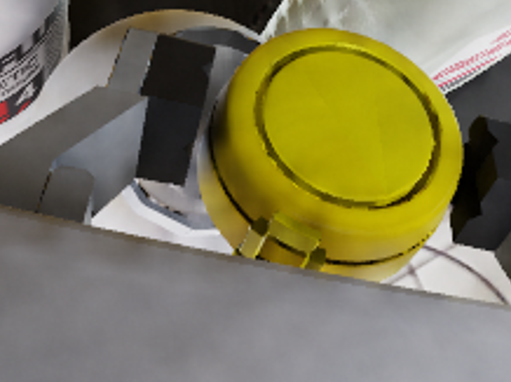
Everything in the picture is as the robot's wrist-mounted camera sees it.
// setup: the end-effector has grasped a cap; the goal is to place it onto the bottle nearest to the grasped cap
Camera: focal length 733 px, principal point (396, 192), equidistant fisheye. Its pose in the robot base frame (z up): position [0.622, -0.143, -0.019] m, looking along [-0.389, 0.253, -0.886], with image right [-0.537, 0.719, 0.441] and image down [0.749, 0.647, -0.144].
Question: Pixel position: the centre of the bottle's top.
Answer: (216, 121)
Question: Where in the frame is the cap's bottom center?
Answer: (316, 182)
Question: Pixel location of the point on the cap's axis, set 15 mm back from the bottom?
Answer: (342, 136)
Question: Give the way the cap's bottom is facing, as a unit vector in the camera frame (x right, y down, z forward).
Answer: [-0.36, 0.48, 0.80]
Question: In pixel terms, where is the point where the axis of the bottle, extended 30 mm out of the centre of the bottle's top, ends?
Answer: (258, 75)
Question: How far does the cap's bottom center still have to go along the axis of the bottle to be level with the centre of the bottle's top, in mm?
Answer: 14 mm
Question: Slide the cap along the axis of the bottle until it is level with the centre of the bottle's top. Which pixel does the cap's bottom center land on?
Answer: (291, 193)
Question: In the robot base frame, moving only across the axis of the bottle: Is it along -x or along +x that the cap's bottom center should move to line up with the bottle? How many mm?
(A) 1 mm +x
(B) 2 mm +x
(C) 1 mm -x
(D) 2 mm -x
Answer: C
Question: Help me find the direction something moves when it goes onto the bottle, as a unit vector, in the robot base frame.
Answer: [0.00, 0.00, -1.00]
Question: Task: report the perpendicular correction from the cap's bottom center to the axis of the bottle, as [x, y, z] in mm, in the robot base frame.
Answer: [-0.9, -20.3, 0.0]
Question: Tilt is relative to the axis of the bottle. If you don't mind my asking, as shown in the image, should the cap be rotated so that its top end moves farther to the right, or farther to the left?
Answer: Its top end should move 3° farther to the right.
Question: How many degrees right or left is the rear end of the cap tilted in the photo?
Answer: 3° left.
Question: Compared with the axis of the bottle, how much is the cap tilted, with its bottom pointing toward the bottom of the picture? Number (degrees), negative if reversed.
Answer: 20
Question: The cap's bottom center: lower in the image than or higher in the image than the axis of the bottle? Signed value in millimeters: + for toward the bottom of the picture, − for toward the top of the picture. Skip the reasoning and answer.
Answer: 13
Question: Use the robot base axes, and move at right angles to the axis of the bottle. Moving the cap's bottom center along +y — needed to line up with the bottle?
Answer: no
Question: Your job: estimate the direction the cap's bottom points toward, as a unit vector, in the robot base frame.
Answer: [0.24, 0.25, -0.94]
